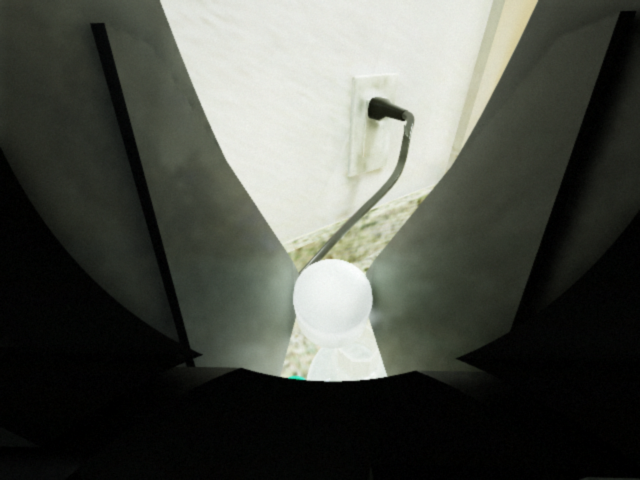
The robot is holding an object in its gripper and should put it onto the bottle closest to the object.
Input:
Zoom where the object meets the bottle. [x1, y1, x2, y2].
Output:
[220, 230, 420, 430]
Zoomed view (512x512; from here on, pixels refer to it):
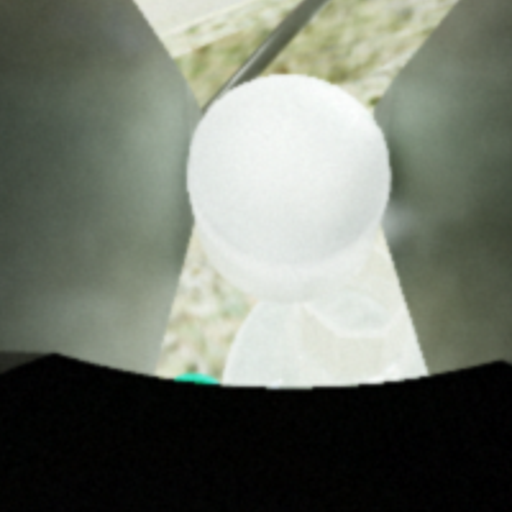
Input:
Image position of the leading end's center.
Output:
[286, 208]
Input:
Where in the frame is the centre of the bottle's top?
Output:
[354, 285]
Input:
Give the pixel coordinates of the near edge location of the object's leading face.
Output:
[274, 303]
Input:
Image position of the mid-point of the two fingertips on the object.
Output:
[279, 137]
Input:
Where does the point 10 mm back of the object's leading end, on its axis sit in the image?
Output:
[287, 184]
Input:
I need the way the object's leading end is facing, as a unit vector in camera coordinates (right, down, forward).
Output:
[0.02, 0.59, 0.81]
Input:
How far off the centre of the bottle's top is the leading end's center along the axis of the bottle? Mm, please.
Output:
37.4 mm
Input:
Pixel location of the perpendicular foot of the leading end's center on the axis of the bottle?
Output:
[369, 160]
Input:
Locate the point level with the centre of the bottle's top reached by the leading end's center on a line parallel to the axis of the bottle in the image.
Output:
[284, 333]
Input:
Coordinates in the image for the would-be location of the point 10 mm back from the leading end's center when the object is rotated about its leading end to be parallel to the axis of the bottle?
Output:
[286, 166]
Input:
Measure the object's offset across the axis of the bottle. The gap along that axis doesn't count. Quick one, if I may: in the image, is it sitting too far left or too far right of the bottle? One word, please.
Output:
left
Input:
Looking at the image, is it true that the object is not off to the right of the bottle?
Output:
Yes
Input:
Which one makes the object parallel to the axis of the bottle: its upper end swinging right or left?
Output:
left
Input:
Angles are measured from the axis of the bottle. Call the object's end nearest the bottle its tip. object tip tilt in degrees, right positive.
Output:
-2
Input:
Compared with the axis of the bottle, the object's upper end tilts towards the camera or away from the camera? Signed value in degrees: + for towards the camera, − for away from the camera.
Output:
18
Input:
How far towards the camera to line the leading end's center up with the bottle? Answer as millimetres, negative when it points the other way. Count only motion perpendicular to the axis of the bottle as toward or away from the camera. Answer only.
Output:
-12.1
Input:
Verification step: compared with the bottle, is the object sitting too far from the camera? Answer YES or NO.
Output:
NO
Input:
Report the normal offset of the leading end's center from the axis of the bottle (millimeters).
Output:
17.8
